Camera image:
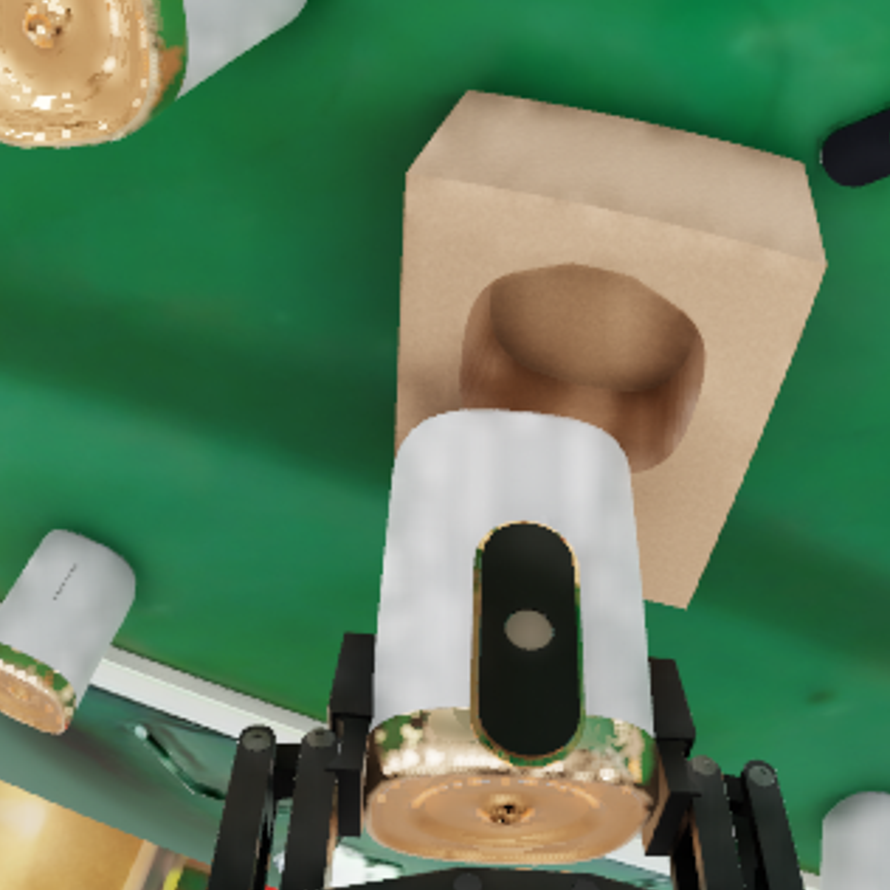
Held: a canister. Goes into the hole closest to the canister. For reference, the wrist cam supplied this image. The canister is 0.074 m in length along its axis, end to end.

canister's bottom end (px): (507, 488)
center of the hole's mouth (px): (578, 379)
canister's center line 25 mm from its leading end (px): (507, 585)
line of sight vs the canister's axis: 50 degrees
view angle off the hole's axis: 37 degrees
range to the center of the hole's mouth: 19.3 cm
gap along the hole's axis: 1.97 cm
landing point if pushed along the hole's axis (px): (524, 430)
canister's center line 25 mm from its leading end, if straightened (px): (483, 575)

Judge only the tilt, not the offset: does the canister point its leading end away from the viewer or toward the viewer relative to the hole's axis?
toward

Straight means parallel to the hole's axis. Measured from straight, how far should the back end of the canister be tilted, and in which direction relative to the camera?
4°, toward the camera

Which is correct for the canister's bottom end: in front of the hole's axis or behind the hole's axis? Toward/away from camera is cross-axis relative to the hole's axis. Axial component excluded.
behind

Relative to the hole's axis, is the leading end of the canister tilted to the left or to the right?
left

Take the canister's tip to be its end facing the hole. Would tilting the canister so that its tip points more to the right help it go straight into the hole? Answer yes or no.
yes
